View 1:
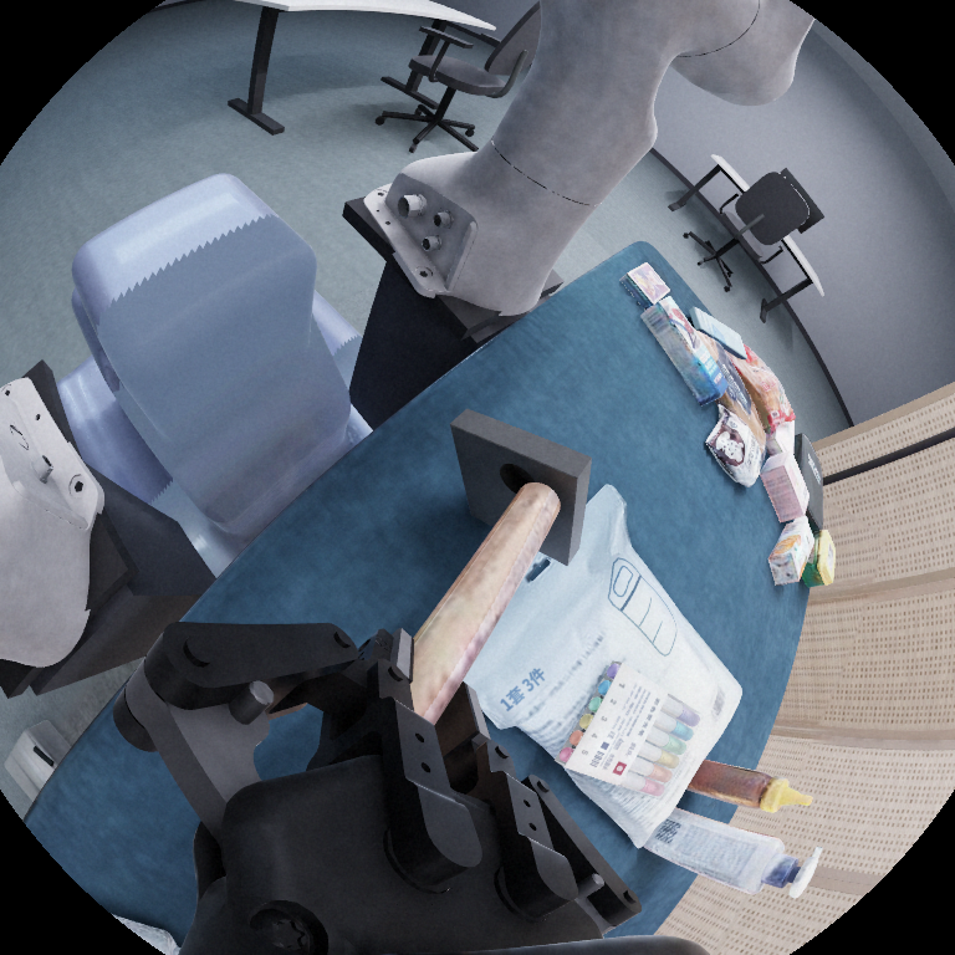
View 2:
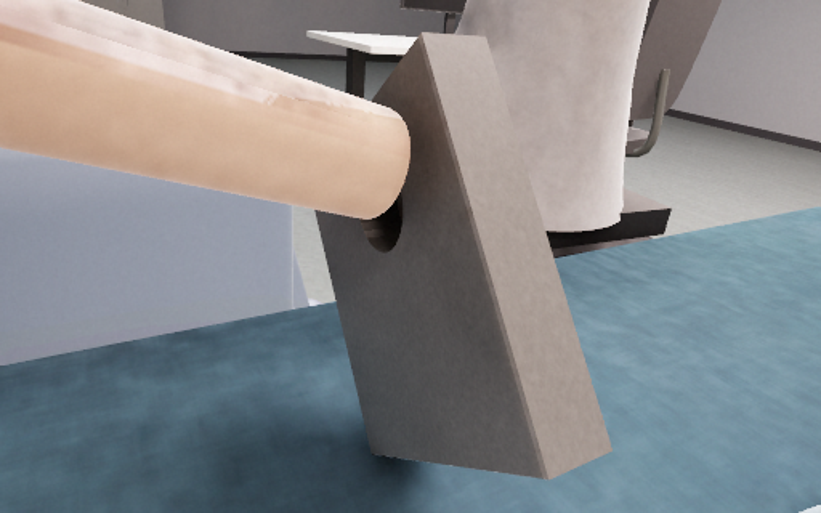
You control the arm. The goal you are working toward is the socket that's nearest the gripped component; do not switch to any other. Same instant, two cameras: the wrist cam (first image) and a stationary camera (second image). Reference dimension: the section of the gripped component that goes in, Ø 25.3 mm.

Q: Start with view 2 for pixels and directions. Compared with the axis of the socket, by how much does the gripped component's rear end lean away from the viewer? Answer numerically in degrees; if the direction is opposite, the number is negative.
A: -6
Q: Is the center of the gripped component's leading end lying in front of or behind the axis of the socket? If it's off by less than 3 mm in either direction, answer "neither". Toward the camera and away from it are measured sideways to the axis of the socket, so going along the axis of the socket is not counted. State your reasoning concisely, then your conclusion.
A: View 2: leading end at (382, 166), socket at (377, 202)
View 1: leading end at (540, 499), socket at (518, 481)
Let g be the gap along the axis, d the offset away from view 2's camera, and s the offset downward in view 2
s ≈ -8.5 mm
In view 2 it looks -2.0 mm out along the axis: 0.9 g + 0.44 d + 0.01 s = -2.0
In view 1 it looks 16.1 mm across the axis (right is positive): -0.99 d + 0.14 s = 16.1
Solving: g = 6.4 mm, d = -17.5 mm
Answer: In front
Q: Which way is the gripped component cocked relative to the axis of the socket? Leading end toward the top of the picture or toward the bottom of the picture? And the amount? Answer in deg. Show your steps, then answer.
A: Leading end at (382, 166)
50 mm back along its center line: (145, 102)
If it were straight, that would be at (142, 183)
The difference has a component of 78.3 px toward the top of the picture
At about 5.69 px/mm, that's 78.3 / 5.69 = 13.8 mm
Its rear end leans asin(13.8 / 50) = 16° that way, so its leading end points toward the bottom of the picture
Answer: 16° down
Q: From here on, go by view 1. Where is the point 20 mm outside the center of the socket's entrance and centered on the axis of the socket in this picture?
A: (498, 503)
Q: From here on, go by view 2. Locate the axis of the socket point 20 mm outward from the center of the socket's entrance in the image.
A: (305, 209)
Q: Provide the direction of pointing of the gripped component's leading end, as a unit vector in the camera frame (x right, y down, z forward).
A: [0.81, 0.13, 0.58]
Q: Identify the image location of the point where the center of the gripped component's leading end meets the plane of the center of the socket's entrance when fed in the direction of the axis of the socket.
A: (407, 164)
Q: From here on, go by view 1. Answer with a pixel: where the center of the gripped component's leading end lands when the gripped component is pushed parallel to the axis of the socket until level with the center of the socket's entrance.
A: (546, 491)
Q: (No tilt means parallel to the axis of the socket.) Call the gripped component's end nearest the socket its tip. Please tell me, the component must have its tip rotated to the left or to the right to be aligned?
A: To the right.
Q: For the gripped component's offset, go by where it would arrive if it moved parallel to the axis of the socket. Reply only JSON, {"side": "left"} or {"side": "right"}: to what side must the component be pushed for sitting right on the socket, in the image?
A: {"side": "left"}
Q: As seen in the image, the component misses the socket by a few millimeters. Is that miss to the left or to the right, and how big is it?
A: To the right, 16.5 mm
